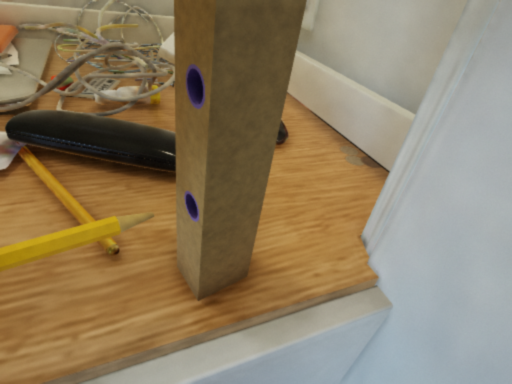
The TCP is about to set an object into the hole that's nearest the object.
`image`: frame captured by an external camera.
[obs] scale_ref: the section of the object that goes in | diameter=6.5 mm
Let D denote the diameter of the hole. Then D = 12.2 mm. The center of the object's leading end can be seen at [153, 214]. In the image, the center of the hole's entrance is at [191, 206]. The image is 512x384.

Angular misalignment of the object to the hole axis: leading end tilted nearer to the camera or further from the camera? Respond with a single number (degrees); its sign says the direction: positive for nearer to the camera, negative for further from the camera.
-1
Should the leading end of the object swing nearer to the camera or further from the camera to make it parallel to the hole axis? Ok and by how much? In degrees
Nearer, 1°
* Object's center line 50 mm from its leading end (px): [8, 257]
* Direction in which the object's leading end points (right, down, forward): [0.79, -0.25, 0.56]
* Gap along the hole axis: 18 mm
